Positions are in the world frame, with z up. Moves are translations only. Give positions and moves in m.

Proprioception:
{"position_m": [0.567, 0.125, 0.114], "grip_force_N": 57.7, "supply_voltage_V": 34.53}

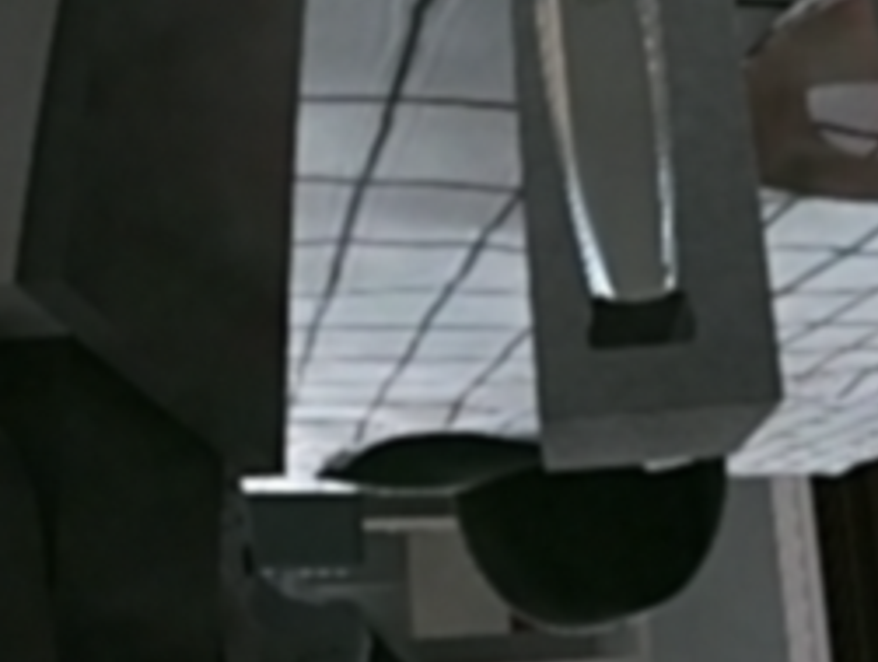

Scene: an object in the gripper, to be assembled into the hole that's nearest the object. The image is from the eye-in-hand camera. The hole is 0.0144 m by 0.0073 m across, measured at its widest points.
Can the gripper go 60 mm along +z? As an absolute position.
[0.567, 0.125, 0.174]
